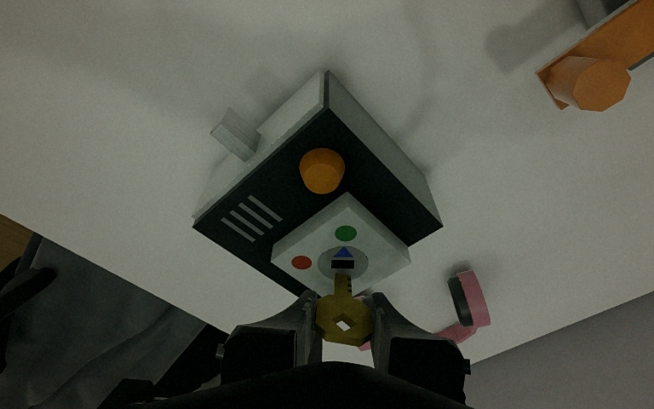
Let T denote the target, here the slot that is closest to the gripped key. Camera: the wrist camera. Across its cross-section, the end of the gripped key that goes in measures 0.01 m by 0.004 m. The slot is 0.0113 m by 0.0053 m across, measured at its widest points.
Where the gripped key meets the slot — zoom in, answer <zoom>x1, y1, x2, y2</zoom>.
<zoom>300, 230, 400, 330</zoom>
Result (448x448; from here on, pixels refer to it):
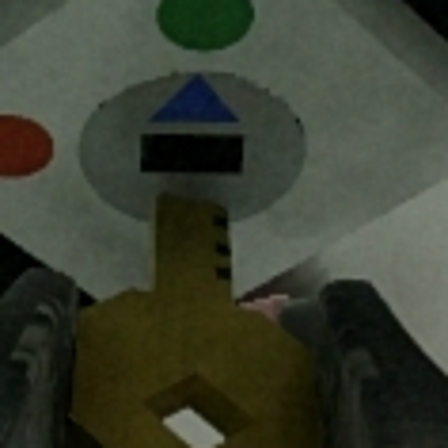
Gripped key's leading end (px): (188, 202)
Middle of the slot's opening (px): (192, 154)
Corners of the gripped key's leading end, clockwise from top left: (157, 187), (223, 199), (219, 218), (153, 206)
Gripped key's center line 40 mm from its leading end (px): (193, 404)
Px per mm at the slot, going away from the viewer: 5.3
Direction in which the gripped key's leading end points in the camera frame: [0.02, -0.38, 0.92]
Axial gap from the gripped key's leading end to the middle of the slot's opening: 1.1 mm
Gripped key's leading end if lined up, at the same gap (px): (192, 160)
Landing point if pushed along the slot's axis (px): (188, 196)
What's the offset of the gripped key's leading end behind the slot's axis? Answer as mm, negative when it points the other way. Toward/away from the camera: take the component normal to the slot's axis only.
8.1
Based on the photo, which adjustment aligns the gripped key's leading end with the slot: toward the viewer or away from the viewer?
Toward
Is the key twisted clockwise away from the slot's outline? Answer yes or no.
Yes
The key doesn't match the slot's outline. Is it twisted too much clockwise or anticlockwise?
clockwise
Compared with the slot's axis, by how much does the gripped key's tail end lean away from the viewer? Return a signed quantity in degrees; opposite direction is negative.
-15.6
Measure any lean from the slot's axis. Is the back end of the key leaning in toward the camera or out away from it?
toward
